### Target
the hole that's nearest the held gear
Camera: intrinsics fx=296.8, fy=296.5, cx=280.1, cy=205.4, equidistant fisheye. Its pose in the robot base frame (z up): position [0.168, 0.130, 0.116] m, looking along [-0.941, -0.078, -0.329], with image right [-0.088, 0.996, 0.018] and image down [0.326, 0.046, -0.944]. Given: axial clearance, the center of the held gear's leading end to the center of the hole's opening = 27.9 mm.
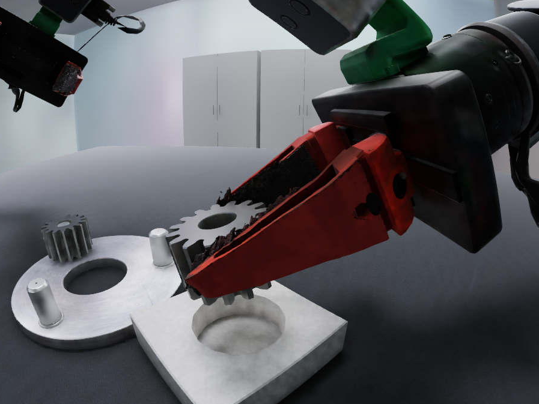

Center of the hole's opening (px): (238, 320)
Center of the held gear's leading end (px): (233, 274)
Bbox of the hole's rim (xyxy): [192, 293, 285, 353]
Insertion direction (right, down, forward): [-0.02, 0.94, 0.33]
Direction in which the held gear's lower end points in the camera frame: [0.18, 0.92, 0.34]
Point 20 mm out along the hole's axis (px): (235, 286)
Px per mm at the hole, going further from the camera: 1.4
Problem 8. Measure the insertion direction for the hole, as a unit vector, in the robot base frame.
[0.00, 0.00, -1.00]
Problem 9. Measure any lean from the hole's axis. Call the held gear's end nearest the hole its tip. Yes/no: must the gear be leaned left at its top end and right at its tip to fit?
no
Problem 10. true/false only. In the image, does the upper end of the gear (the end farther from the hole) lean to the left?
true
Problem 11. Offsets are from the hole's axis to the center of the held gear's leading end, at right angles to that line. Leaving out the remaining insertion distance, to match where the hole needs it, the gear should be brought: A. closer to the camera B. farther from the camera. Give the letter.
B
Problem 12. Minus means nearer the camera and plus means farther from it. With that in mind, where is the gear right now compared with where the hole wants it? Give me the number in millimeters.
-2 mm
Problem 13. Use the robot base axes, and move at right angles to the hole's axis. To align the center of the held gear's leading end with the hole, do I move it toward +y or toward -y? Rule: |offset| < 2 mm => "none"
none
